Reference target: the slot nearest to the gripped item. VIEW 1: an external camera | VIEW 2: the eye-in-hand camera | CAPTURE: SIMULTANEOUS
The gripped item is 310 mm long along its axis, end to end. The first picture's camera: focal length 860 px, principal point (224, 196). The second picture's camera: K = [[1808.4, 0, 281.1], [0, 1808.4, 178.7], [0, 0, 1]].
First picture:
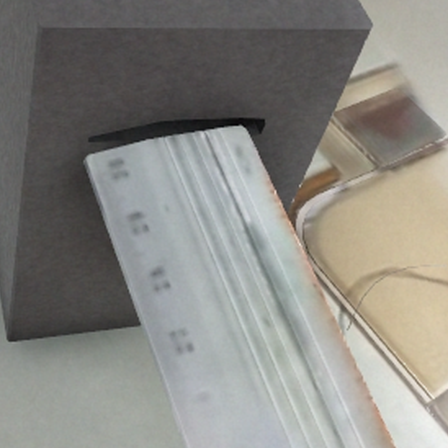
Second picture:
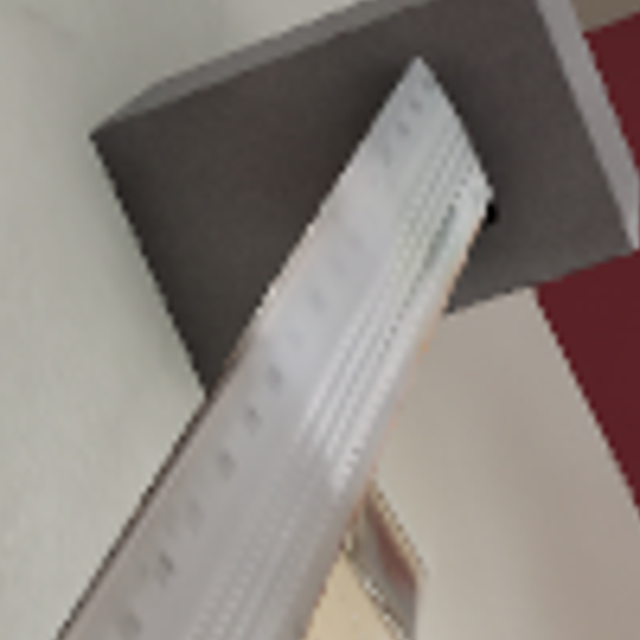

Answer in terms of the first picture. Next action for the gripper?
Tilt the gripped item's tail end 3 degrees to the left and 10 degrees toward the viewer, pivoting on its leading end. Move the gripped item 3 mm to the right and 3 mm away from the viewer. Then slide it straight in.
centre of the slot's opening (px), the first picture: (180, 129)
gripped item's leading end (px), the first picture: (167, 139)
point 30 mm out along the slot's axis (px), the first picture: (230, 271)
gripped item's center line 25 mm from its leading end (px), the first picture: (221, 269)
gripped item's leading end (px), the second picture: (455, 127)
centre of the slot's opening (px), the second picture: (457, 144)
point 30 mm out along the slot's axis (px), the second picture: (436, 188)
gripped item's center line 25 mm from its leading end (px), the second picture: (425, 186)
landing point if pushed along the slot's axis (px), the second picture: (458, 122)
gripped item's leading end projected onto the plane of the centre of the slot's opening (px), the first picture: (162, 123)
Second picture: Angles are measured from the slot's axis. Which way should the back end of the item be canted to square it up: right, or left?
It should be canted right.
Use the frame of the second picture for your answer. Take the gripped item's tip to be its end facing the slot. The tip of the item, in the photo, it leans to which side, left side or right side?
right
